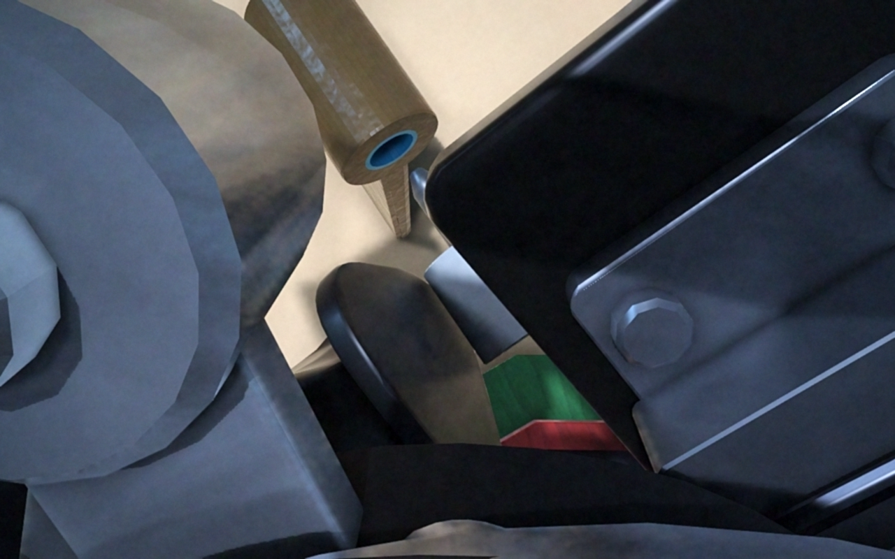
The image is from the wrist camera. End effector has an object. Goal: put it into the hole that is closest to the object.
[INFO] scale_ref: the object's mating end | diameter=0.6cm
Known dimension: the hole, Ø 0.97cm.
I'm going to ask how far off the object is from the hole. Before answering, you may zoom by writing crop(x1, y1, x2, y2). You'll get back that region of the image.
crop(350, 110, 460, 220)
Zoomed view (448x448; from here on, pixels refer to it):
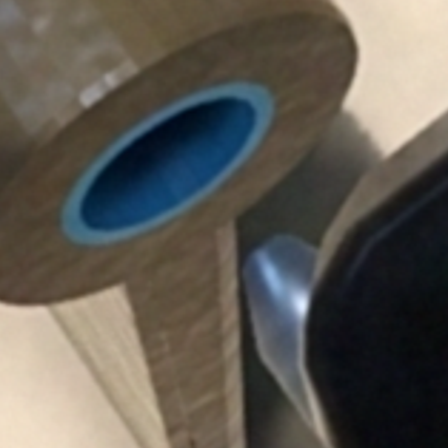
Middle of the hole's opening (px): (168, 165)
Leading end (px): (264, 249)
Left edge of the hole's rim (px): (83, 224)
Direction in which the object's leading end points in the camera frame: [-0.56, -0.81, 0.14]
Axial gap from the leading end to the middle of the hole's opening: 6 mm
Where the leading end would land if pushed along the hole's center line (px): (194, 146)
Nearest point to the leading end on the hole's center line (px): (238, 268)
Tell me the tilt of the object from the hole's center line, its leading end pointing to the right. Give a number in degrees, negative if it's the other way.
-1
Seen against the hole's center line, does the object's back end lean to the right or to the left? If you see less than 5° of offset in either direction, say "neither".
neither
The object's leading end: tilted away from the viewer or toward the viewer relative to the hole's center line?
Toward
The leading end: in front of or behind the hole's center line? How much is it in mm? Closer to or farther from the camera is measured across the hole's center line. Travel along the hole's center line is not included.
0 mm
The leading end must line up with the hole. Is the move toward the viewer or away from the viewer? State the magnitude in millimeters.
0 mm
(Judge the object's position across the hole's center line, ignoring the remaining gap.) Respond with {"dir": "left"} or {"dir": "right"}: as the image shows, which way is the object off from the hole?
{"dir": "right"}
